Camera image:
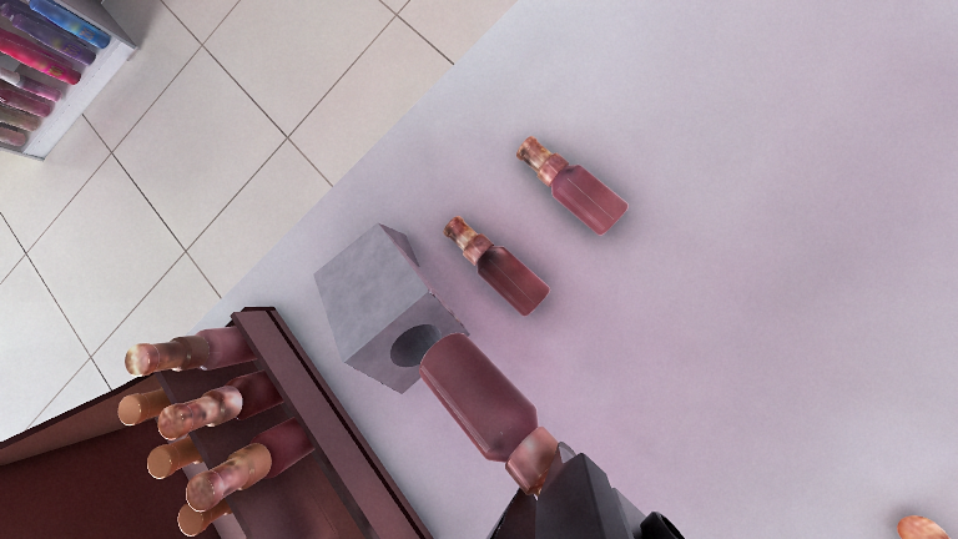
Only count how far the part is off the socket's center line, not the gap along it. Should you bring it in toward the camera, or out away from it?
Out away from it
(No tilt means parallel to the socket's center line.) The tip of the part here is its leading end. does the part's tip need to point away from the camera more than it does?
yes
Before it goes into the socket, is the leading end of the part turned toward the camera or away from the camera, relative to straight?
toward
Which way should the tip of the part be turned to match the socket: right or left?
Right
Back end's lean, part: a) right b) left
a
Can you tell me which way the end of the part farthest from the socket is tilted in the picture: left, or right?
Right
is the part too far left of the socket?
no
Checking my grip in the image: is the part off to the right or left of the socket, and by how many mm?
Right, 5.8 mm
